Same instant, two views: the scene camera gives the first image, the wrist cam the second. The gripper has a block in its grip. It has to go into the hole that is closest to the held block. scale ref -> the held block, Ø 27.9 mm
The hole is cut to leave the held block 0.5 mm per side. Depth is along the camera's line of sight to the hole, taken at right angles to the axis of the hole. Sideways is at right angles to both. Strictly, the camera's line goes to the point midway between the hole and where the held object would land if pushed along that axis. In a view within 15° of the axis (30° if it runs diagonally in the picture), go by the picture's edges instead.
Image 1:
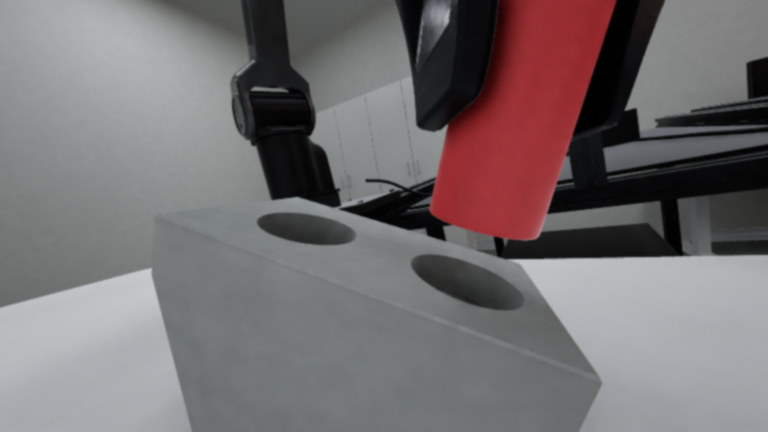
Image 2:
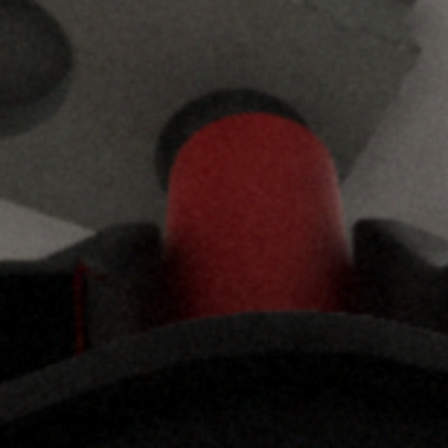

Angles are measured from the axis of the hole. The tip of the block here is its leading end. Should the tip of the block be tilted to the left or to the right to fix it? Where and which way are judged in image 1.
The tip should be tilted to the left.
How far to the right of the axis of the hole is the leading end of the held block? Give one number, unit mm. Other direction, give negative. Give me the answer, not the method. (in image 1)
0
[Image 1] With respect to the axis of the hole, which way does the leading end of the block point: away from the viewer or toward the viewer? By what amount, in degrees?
Away, 3 degrees
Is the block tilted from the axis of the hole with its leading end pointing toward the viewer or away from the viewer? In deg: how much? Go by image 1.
Away, 3 degrees
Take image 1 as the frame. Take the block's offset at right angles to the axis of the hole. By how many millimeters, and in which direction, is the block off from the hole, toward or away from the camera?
5 mm away from the camera
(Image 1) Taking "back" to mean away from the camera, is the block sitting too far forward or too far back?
too far back
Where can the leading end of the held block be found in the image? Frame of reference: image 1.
(480, 222)
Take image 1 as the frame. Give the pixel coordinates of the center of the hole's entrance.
(464, 277)
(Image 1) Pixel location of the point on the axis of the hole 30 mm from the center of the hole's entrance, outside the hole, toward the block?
(501, 163)
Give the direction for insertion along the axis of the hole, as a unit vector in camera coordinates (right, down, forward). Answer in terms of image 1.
[-0.23, 0.95, 0.21]
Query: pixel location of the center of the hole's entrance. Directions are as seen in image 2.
(234, 159)
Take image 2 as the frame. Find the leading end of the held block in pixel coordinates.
(253, 182)
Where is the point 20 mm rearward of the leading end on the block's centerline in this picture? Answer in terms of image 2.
(256, 257)
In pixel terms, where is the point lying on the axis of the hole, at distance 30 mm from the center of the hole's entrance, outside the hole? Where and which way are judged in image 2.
(247, 260)
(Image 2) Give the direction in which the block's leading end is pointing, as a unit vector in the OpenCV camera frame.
[-0.03, -0.42, 0.91]
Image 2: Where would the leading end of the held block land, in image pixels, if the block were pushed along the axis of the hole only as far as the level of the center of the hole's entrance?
(246, 138)
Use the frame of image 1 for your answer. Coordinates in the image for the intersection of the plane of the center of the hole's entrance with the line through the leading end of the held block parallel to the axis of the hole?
(464, 271)
